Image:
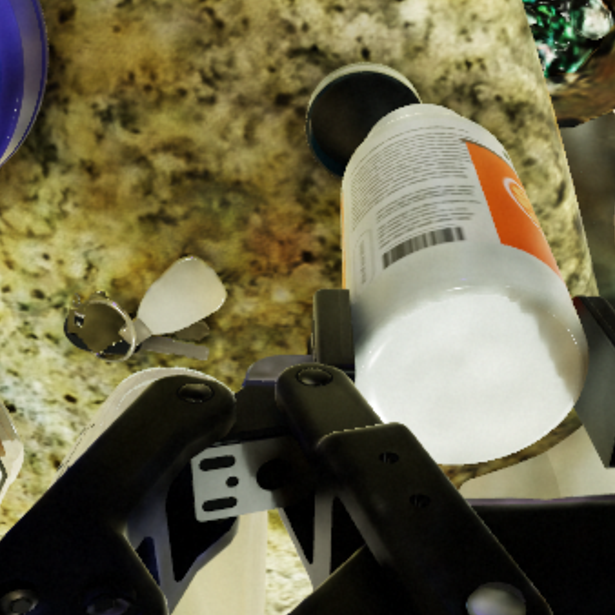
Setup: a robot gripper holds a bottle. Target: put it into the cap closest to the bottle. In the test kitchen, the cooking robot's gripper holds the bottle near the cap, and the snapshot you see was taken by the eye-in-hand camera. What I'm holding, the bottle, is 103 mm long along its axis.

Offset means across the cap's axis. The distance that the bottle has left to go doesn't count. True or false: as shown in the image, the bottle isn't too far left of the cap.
True
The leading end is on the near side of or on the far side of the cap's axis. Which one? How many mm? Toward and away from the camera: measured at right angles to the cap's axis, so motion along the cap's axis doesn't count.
7.1 mm to the far side
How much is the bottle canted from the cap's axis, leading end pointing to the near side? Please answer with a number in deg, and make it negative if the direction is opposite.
+5
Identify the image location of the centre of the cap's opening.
[366, 129]
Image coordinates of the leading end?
[421, 158]
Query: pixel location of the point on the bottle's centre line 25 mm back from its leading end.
[430, 197]
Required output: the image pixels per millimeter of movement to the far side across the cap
2.9
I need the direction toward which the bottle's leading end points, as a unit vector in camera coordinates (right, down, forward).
[0.00, -0.56, 0.83]
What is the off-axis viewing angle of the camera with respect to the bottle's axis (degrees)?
27
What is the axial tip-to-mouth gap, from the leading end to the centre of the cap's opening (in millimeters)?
15.8
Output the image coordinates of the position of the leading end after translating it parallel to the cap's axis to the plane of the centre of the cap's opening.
[416, 141]
